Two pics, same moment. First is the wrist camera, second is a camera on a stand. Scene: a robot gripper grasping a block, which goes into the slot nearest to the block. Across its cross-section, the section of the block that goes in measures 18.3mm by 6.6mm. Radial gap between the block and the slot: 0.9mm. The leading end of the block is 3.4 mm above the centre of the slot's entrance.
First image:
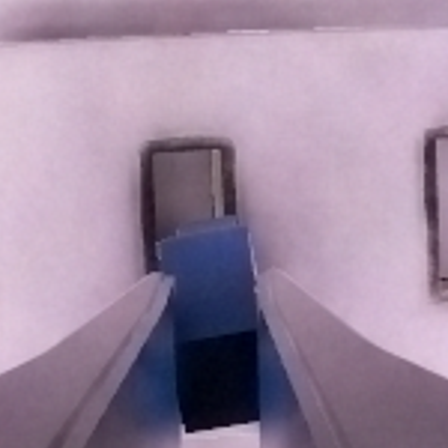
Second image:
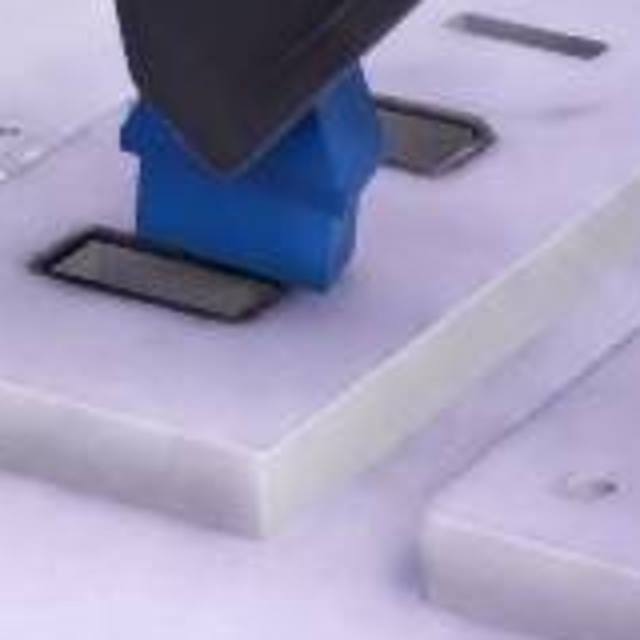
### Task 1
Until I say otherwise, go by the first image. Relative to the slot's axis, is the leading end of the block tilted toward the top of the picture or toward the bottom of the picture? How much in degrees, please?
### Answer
11° up
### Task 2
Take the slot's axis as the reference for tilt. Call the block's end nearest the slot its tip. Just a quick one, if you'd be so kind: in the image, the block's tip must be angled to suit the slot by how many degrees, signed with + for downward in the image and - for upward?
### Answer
+11°
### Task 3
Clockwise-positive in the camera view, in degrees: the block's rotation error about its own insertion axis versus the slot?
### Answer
-9°
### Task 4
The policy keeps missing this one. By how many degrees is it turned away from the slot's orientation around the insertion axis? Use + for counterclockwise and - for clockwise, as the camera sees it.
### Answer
9°
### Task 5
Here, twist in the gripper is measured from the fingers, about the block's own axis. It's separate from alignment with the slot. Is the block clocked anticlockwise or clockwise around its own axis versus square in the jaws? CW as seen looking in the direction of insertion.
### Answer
Anticlockwise
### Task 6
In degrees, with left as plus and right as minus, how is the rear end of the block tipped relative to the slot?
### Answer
+8°
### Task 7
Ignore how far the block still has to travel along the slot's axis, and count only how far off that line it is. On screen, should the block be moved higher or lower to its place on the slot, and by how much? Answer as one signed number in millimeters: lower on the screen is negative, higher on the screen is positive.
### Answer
+7 mm
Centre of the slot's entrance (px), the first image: (190, 234)
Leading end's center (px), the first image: (220, 292)
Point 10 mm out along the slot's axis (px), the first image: (202, 242)
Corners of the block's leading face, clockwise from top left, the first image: (177, 224), (233, 214), (261, 356), (207, 366)
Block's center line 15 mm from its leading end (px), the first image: (221, 339)
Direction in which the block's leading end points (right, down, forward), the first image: [0.03, -0.21, 0.98]
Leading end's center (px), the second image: (243, 244)
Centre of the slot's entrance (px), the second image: (162, 274)
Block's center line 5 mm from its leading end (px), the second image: (247, 199)
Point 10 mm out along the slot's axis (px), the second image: (160, 170)
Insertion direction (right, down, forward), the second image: [0.02, 0.89, 0.45]
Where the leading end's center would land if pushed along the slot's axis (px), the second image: (244, 279)
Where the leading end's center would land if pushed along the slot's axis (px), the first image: (216, 288)
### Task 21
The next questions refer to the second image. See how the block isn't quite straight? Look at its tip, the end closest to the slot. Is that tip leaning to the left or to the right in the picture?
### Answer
Left
